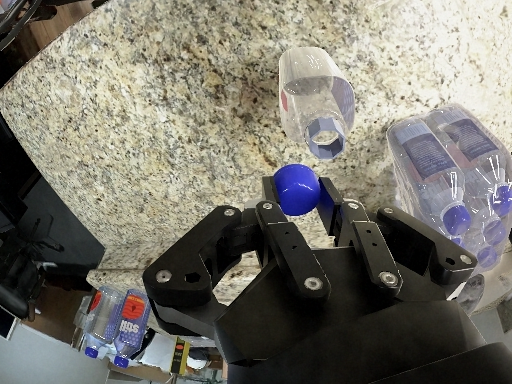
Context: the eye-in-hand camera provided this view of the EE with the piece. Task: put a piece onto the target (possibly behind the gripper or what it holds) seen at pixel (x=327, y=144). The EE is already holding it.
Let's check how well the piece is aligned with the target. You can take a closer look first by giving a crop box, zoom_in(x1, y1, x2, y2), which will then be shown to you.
zoom_in(200, 90, 390, 280)
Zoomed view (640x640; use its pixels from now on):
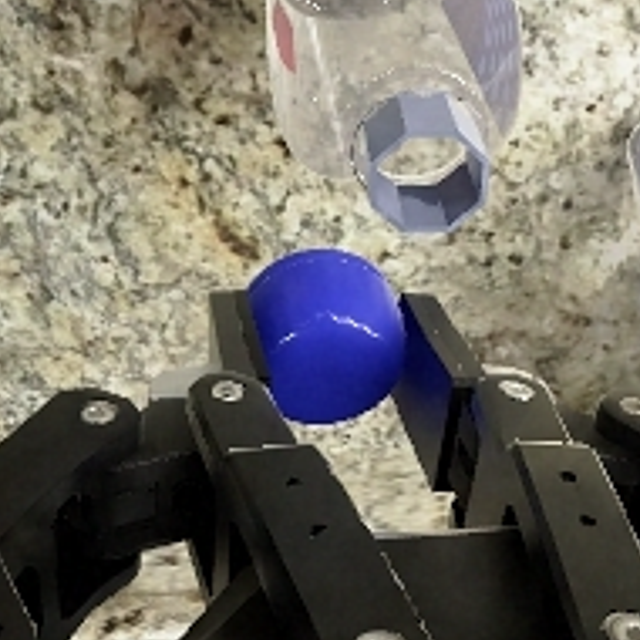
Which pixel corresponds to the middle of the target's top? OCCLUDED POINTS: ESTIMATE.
(429, 184)
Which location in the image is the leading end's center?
(314, 307)
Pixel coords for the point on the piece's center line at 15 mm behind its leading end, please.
(325, 359)
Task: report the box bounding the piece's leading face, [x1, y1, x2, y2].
[237, 244, 390, 364]
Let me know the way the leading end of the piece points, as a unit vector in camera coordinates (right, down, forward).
[-0.04, -0.67, 0.74]
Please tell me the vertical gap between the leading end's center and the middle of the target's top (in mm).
17.9
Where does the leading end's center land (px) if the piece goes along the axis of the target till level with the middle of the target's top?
(311, 253)
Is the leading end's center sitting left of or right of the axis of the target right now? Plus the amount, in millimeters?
26.7 mm left
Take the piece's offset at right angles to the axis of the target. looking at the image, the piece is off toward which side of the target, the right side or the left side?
the left side
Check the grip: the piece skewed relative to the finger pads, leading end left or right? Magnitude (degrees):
0°
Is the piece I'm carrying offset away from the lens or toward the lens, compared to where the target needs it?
It's offset away from the lens.
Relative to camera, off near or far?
Far
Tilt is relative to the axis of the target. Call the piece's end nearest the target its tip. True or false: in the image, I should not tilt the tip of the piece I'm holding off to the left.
True
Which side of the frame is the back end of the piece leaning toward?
Right
